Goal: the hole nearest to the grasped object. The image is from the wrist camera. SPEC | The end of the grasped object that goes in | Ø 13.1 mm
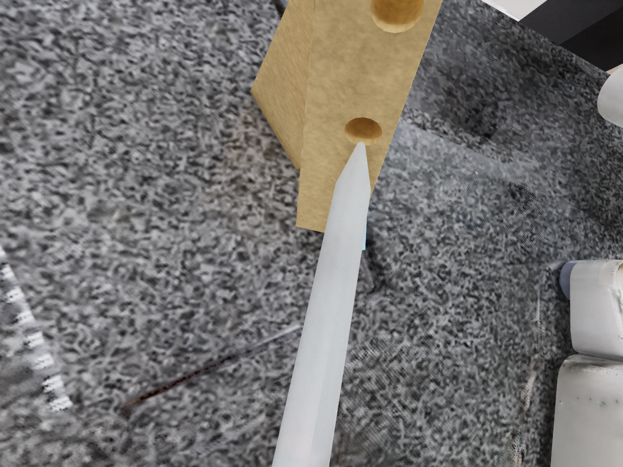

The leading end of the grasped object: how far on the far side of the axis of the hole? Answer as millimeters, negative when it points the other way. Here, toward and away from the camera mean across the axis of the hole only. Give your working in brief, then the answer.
Leading end at (361, 144), hole at (363, 132)
Gap along the axis ≈ 4.5 mm
Pushed straight in, it lands at (362, 136)
Its miss has a component of 4.1 px away from the camera
Scale that way ≈ 1.89 px/mm
Offset = 4.1 / 1.89 = 2.2 mm
Answer: 2.2
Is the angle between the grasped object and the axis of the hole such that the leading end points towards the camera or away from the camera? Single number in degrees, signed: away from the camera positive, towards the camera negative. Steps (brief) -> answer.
Leading end at (361, 144)
50 mm back along its center line: (339, 257)
If it were straight, that would be at (339, 255)
The difference has a component of 1.6 px away from the camera
At about 1.43 px/mm, that's 1.6 / 1.43 = 1.1 mm
Its back end leans asin(1.1 / 50) = 1° that way, so its leading end points towards the camera
Answer: -1
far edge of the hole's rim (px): (360, 145)
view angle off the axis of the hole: 44 degrees
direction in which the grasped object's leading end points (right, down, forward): [0.20, -0.85, 0.48]
